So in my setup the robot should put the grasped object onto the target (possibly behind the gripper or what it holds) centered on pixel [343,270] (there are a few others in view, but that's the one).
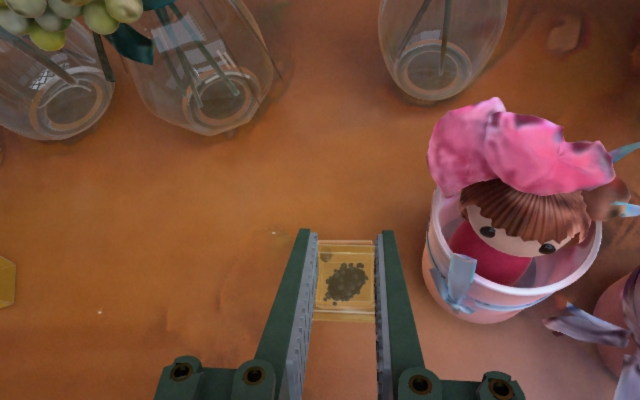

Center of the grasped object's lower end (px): [346, 286]
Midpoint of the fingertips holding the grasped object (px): [345, 256]
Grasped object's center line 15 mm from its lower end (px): [345, 277]
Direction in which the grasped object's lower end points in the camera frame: [0.08, 0.42, 0.90]
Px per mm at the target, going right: 2.0
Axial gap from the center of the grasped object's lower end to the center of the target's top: 17.5 mm
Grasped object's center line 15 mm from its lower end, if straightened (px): [343, 278]
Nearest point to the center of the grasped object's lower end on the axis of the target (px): [339, 260]
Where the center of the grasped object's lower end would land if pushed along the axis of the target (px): [349, 294]
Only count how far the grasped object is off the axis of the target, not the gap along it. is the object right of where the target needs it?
yes
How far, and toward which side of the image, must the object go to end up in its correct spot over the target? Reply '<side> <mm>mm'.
left 2.7mm
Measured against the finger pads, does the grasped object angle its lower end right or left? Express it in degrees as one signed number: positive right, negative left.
0
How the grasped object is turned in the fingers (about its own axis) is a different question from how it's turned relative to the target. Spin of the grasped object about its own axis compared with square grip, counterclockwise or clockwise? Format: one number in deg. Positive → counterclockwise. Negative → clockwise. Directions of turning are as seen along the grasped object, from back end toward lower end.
0
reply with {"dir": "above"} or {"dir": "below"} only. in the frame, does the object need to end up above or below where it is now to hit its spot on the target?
{"dir": "above"}
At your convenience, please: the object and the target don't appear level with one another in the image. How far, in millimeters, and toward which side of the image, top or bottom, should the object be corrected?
Toward the top, 12.0 mm
